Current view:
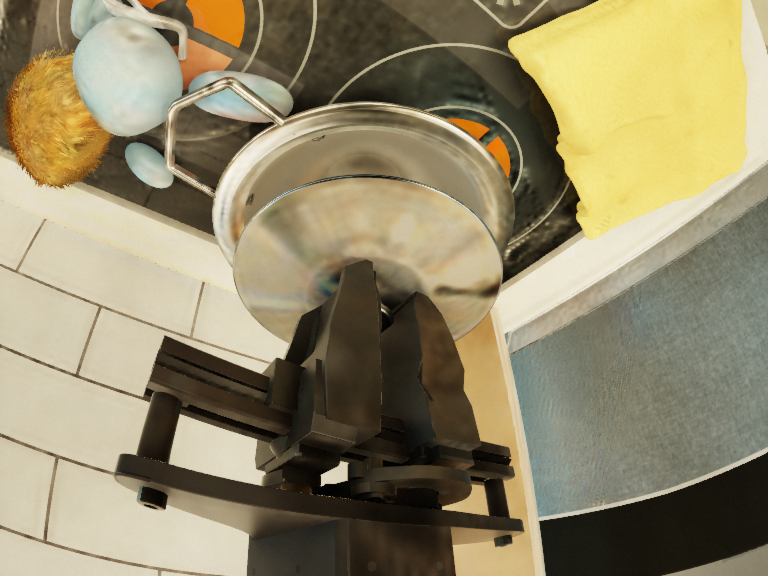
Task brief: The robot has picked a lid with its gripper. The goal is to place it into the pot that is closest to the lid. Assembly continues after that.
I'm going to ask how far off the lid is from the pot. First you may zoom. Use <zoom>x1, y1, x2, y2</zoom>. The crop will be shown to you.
<zoom>120, 0, 590, 470</zoom>
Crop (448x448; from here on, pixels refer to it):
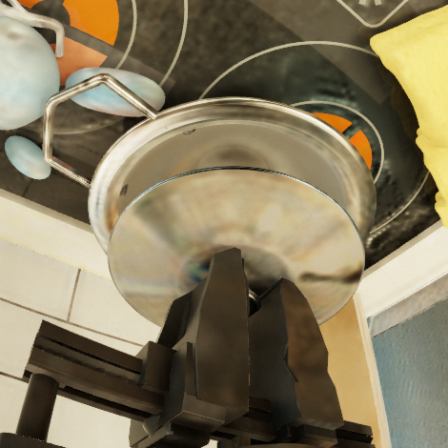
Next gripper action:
Swing the lid's tail end 2° right and 5° away from the camera, pivoting on its leading end. Shift the lid 0.6 mm left. Then slide it straight in.
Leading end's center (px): (235, 276)
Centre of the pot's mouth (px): (232, 231)
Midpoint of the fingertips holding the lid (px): (234, 289)
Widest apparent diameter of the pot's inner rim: 248 px
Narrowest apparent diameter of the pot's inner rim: 176 px
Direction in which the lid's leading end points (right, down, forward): [-0.01, -0.75, 0.66]
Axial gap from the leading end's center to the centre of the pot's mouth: 20.1 mm
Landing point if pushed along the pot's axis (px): (234, 230)
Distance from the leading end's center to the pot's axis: 0.6 mm
